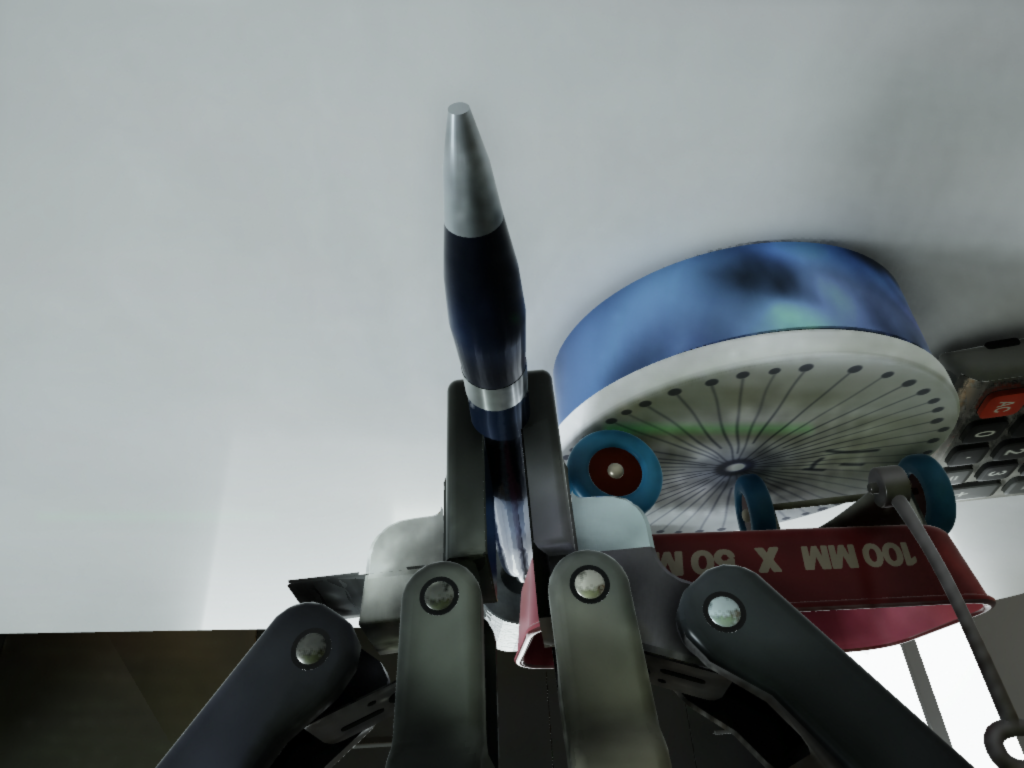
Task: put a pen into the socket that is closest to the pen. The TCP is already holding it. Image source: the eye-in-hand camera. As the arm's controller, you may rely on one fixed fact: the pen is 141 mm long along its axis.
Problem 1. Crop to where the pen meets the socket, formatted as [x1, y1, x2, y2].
[460, 490, 590, 620]
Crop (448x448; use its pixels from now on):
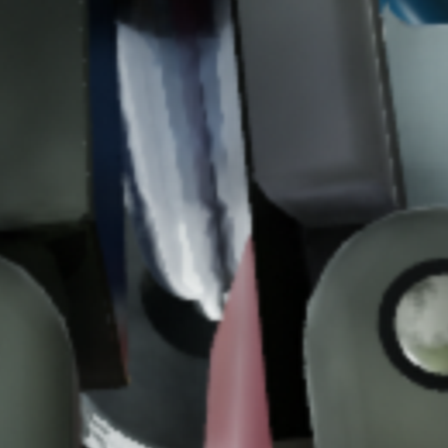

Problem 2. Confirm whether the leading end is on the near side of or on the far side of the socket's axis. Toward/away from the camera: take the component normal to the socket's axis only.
Near side

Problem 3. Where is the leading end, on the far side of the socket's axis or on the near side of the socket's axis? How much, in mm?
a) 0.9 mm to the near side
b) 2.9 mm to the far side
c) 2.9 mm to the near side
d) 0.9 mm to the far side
c

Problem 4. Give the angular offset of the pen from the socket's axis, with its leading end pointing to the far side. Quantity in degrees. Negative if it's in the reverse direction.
-1
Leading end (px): (217, 299)
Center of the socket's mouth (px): (210, 285)
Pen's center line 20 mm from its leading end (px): (204, 201)
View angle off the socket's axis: 18 degrees
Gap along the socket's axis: 6.3 mm
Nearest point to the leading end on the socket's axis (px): (217, 261)
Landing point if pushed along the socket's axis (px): (210, 322)
